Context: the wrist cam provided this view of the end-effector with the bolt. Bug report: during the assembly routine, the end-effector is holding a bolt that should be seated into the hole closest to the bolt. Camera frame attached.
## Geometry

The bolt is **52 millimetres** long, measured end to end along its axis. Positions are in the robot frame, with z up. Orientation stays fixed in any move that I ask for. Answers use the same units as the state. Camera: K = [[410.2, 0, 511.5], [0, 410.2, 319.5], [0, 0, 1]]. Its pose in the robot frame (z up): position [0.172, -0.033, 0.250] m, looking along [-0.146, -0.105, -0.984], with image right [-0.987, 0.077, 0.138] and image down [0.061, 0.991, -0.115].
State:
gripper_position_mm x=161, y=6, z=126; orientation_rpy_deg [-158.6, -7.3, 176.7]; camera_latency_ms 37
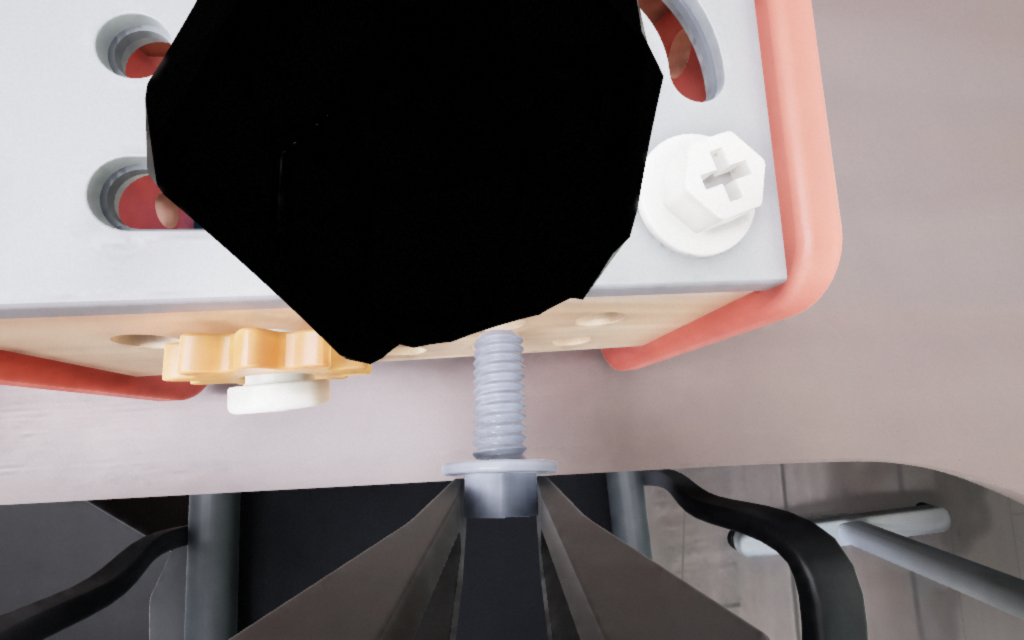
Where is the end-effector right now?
x=161, y=6, z=126
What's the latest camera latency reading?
37 ms
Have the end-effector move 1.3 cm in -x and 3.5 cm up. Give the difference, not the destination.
x=-13, y=0, z=35
